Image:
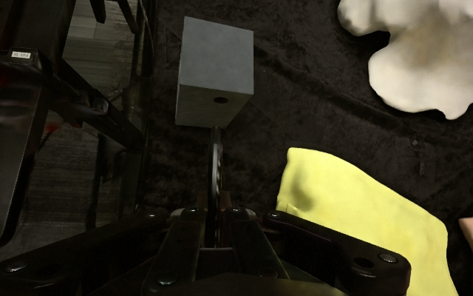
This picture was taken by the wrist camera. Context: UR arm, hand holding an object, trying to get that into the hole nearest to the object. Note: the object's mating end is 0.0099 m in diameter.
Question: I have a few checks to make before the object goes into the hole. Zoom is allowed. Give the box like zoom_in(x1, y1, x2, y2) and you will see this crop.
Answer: zoom_in(170, 80, 270, 180)
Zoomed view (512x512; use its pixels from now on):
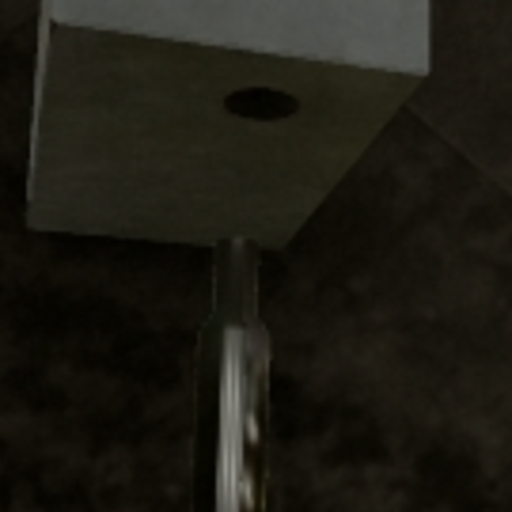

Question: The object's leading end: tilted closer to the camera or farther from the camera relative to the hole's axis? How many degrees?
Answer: closer, 4°

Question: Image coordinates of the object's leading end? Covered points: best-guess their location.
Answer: (237, 243)

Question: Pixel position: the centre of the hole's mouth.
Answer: (261, 104)

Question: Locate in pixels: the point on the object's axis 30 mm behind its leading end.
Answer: (229, 460)

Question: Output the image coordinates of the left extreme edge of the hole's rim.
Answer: (223, 102)

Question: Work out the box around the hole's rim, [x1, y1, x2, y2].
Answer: [223, 88, 299, 120]

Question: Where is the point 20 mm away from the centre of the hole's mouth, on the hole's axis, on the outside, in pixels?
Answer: (257, 241)

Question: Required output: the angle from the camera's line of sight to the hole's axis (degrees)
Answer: 66°

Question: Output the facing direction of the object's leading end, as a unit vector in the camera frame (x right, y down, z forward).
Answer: [0.02, -0.99, 0.15]

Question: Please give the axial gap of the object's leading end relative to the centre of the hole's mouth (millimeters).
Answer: 19.4 mm

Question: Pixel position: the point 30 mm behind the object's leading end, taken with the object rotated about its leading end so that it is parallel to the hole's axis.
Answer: (230, 459)

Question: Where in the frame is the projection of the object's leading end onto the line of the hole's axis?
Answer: (257, 237)

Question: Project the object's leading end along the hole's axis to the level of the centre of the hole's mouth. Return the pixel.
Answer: (241, 112)
